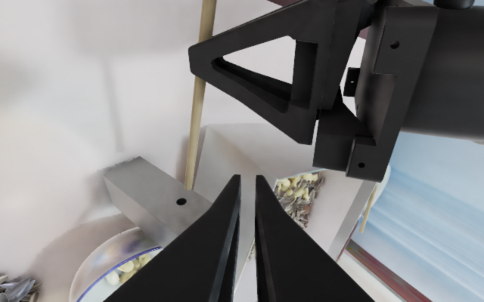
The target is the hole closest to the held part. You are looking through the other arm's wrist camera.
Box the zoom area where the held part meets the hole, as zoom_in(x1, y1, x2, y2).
zoom_in(140, 130, 240, 230)
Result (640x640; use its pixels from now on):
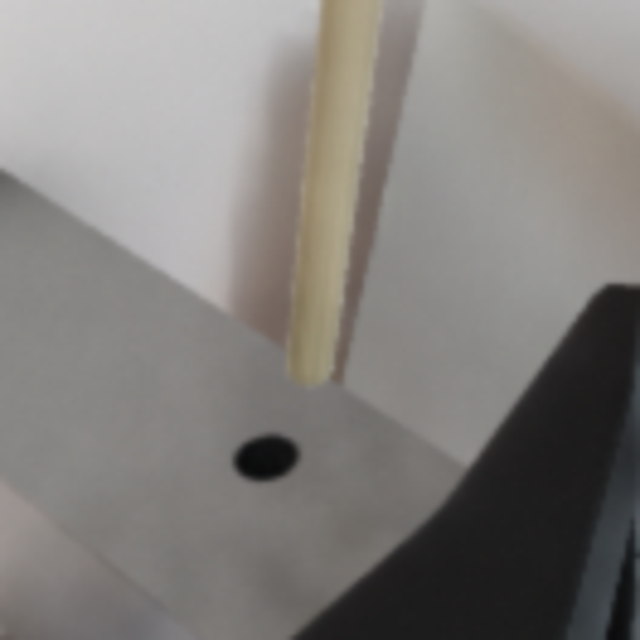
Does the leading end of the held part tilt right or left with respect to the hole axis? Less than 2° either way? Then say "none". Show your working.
Leading end at [308, 375]
30 mm back along its center line: [329, 187]
If it were straight, that would be at [279, 179]
The difference has a component of 48.0 px right
At about 9.01 px/mm, that's 48.0 / 9.01 = 5.3 mm
Its rear end leans asin(5.3 / 30) = 10° that way, so its leading end points left
So: left
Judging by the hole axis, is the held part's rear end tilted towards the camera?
yes
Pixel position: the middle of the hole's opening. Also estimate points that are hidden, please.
[266, 457]
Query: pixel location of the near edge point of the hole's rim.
[269, 478]
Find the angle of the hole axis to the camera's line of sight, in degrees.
46°
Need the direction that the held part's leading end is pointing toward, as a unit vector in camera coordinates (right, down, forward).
[-0.19, 0.79, 0.58]
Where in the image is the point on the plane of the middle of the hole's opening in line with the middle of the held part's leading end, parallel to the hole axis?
[318, 443]
